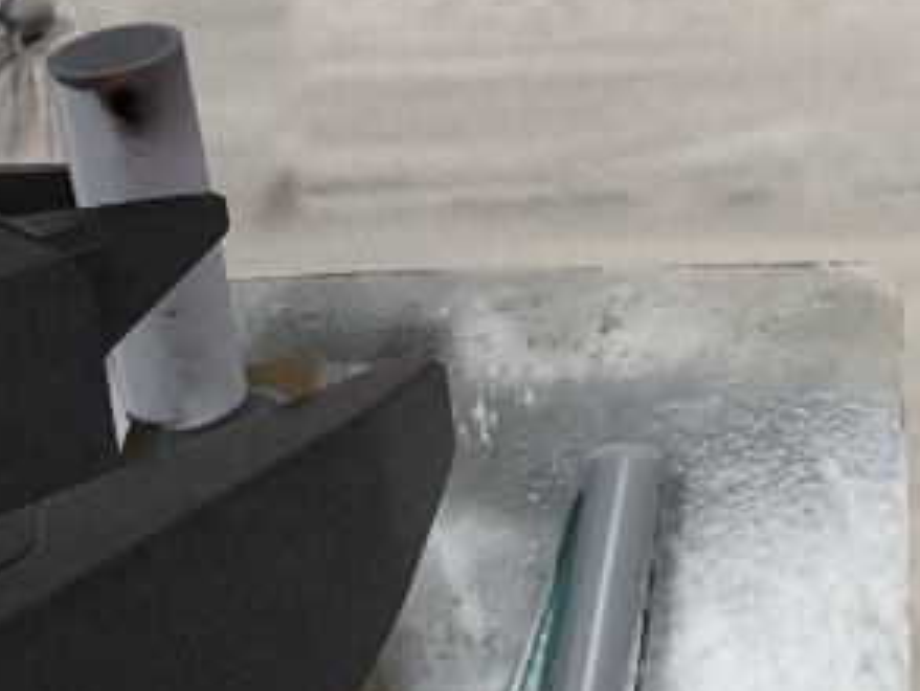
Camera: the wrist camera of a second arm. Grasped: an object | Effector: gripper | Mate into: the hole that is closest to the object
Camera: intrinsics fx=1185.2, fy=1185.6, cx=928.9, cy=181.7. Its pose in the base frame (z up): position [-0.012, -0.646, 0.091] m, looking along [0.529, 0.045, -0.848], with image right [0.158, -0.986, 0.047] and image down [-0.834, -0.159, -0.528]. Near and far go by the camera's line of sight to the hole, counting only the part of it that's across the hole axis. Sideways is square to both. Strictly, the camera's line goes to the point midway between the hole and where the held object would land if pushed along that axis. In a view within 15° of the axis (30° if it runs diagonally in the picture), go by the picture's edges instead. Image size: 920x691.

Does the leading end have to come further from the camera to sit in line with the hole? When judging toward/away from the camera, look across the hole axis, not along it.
No

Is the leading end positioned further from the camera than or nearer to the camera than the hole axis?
Further

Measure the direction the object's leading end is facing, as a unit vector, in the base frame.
[-0.58, -0.06, -0.81]

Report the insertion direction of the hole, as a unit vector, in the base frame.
[-0.59, -0.07, -0.81]

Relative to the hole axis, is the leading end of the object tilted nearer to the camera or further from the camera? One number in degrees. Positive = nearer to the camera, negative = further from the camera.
-1
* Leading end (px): (186, 400)
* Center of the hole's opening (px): (220, 424)
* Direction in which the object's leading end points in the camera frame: [-0.07, 0.92, 0.38]
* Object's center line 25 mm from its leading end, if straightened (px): (170, 321)
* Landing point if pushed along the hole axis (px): (187, 404)
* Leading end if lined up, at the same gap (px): (219, 421)
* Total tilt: 1°
